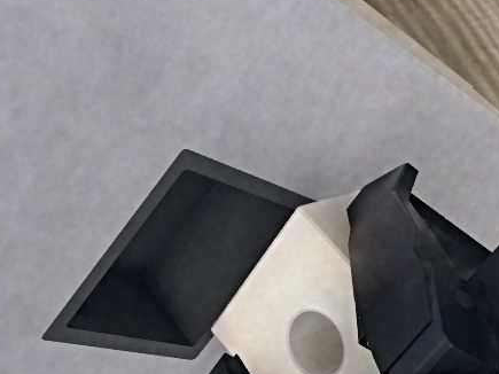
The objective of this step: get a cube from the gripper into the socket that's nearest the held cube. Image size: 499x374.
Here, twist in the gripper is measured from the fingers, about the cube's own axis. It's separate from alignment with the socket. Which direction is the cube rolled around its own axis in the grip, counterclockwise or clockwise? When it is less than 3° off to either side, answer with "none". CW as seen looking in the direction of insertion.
counterclockwise

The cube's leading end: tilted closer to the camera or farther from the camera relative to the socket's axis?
closer

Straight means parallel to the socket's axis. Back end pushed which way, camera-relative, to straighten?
Toward the camera.

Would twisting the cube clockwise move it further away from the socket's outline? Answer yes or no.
No

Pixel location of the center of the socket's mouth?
(189, 266)

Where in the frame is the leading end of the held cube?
(308, 249)

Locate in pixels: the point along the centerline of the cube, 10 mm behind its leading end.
(348, 295)

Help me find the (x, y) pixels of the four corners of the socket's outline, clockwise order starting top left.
(184, 168), (301, 211), (193, 347), (64, 327)

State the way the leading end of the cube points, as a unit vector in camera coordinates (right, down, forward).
[-0.64, -0.71, 0.29]

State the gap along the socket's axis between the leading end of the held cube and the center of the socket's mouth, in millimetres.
11.7 mm

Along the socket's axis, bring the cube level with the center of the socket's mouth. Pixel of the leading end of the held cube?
(267, 205)
